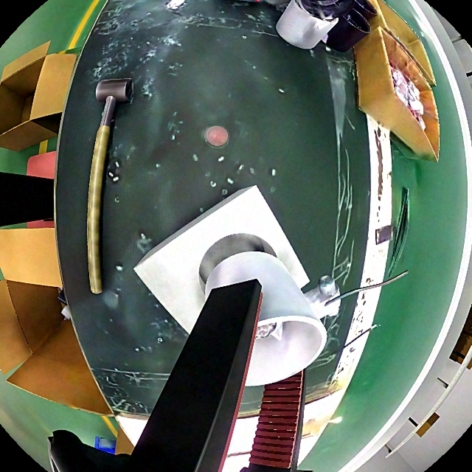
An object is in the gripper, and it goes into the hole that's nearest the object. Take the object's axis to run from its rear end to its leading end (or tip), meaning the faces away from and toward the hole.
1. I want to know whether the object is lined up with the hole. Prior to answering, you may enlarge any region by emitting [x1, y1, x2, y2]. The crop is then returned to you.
[100, 180, 330, 410]
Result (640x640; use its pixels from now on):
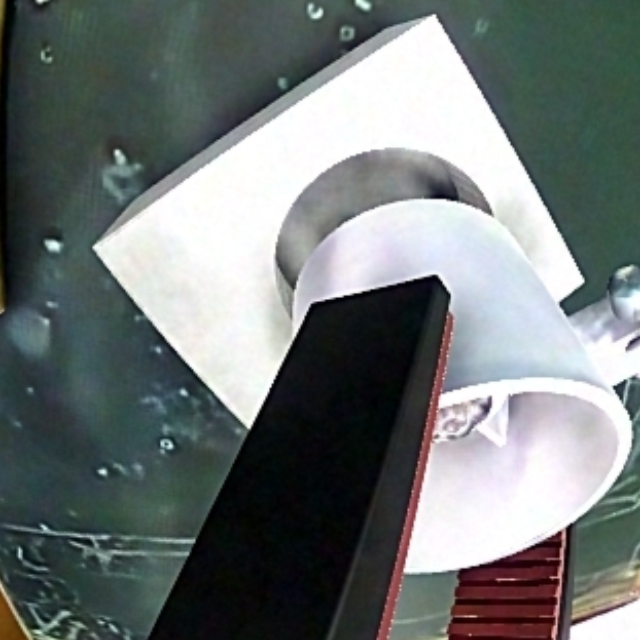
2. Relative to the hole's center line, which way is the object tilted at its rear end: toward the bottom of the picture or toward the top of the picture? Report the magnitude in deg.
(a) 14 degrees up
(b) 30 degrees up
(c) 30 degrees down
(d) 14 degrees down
d
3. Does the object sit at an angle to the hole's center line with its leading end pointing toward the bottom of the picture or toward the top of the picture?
up
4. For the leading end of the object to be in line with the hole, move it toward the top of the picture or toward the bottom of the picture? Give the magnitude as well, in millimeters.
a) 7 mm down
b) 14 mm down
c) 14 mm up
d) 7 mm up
d
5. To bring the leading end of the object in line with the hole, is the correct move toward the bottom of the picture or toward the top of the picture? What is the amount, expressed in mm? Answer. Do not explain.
up, 7 mm
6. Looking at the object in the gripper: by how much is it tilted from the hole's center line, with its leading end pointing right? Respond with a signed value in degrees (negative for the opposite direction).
+3
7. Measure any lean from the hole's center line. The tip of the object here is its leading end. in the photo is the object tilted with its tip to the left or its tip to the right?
right
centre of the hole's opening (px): (391, 262)
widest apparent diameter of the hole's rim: 229 px
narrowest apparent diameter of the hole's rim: 210 px
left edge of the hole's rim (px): (274, 269)
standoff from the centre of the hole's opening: 11 mm
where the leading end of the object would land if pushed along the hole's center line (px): (402, 286)
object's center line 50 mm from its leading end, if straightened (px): (493, 420)
